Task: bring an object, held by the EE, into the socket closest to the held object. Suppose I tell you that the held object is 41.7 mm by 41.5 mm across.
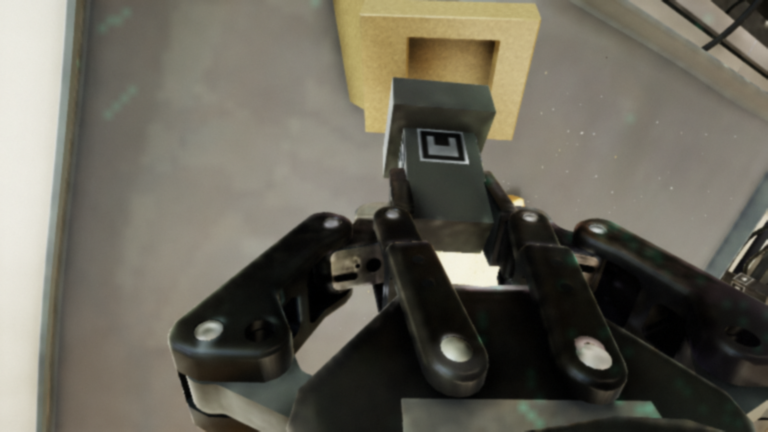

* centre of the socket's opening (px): (448, 82)
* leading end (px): (432, 120)
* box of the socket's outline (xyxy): [404, 36, 500, 122]
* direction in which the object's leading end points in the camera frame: [-0.01, -0.77, 0.64]
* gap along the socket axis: 35.5 mm
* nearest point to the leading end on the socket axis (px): (447, 119)
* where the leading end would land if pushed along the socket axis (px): (434, 83)
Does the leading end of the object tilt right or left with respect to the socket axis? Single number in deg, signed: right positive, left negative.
-7
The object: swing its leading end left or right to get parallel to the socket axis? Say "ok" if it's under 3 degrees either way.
right
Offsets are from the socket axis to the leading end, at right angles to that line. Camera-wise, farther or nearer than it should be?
Farther
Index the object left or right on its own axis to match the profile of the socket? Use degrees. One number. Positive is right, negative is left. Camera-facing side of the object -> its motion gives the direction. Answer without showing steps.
-7
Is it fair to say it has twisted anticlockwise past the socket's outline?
No
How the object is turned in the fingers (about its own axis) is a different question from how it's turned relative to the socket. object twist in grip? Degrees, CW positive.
+3°
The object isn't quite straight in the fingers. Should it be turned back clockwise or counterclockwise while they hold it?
It should be turned back counterclockwise, 3 degrees.
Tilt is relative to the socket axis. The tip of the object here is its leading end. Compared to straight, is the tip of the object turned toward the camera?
Yes
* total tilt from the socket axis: 9 degrees
